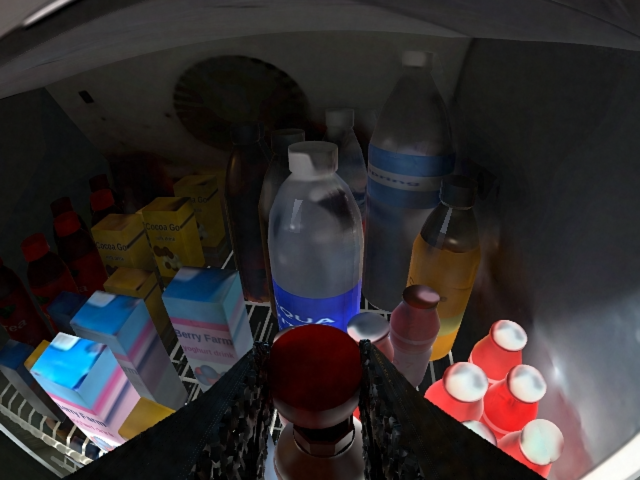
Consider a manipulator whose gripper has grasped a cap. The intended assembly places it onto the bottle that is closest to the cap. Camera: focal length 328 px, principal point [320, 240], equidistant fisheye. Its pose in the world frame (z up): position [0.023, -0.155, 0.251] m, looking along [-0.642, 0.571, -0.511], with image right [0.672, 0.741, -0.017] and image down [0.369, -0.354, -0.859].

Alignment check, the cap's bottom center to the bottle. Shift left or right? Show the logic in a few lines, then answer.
Bottom at [316, 384], bottle at [323, 418]
Gap along the axis ≈ 27.8 mm
Pushed straight on, it lands at [317, 422]
Its miss has a component of 5.7 px left
Scale that way ≈ 2.57 px/mm
Offset = 5.7 / 2.57 = 2.2 mm
Answer: Right
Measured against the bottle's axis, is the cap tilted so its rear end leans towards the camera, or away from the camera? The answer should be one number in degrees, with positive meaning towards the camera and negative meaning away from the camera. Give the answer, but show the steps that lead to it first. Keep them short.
If it were straight, the cap would be seen about 34° from end-on
It's seen about 22° from end-on
Its rear end leans 34 - 22 = 12° towards the camera, so its bottom points away from the camera
Answer: 12
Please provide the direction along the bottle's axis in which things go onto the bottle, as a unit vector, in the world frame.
[0.00, 0.00, -1.00]
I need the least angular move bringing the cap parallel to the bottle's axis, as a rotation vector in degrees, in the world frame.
[-8, -9, 0]
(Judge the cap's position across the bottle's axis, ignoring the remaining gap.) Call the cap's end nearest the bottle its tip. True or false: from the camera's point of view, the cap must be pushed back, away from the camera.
True
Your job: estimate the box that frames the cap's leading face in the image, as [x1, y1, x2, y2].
[269, 343, 363, 428]
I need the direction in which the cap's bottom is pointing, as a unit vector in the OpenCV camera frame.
[0.01, 0.74, 0.68]
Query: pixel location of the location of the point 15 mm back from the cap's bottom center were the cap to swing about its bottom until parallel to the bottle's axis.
[314, 356]
